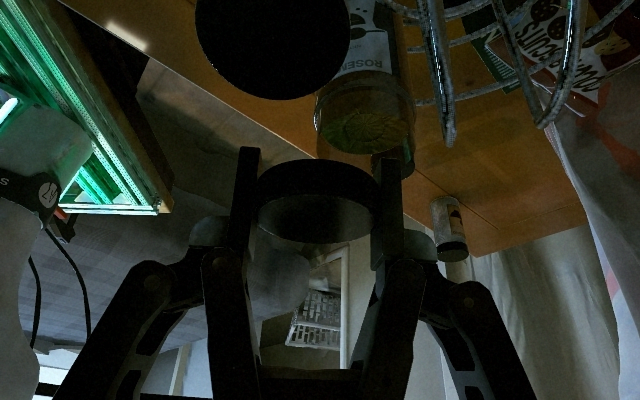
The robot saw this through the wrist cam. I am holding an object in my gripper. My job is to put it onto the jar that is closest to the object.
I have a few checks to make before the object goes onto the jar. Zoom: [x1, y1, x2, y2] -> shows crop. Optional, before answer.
[200, 10, 470, 280]
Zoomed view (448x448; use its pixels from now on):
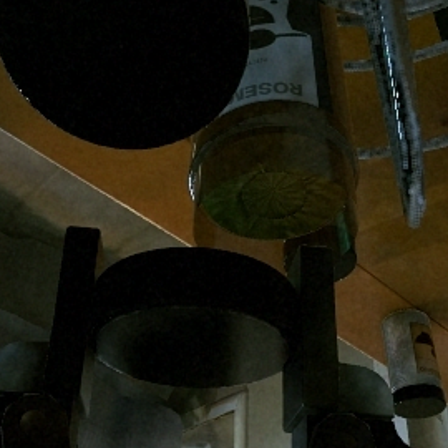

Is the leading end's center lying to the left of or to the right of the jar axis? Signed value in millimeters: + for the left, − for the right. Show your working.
Leading end at x=195, y=301, jar at x=273, y=191
Gap along the axis ≈ 34.6 mm
Pushed straight on, it lands at x=200, y=188
Its miss has a component of 72.0 px to the left
Scale that way ≈ 3.96 px/mm
Offset = 72.0 / 3.96 = 18.2 mm
Answer: 18.2

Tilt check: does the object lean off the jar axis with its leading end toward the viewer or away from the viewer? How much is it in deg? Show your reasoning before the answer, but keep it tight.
If it were straight, the object would be seen about 55° from end-on
It's seen about 62° from end-on
Its back end leans 62 - 55 = 7° away from the viewer, so its leading end points toward the viewer
Answer: Toward, 7°
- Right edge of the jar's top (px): x=348, y=191
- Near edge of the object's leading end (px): x=189, y=245
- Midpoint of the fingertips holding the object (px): x=197, y=251
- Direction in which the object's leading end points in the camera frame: [0.04, -0.89, 0.46]
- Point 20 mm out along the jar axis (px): x=275, y=253
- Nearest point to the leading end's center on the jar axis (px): x=277, y=304
